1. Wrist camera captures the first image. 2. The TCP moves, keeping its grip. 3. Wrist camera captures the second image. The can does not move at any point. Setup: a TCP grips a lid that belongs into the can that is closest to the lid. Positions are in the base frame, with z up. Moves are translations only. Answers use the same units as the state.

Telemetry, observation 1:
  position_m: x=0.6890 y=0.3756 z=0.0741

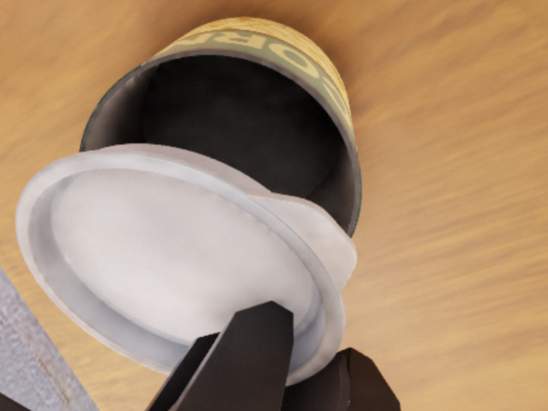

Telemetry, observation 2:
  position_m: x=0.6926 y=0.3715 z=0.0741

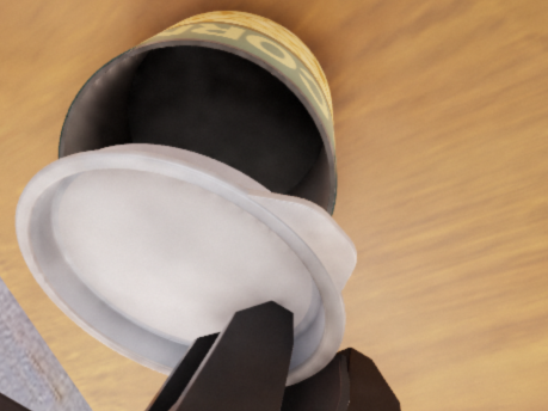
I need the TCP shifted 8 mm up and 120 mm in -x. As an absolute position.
x=0.5726 y=0.3715 z=0.0821
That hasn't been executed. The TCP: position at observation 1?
x=0.6890 y=0.3756 z=0.0741
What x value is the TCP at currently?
0.6926
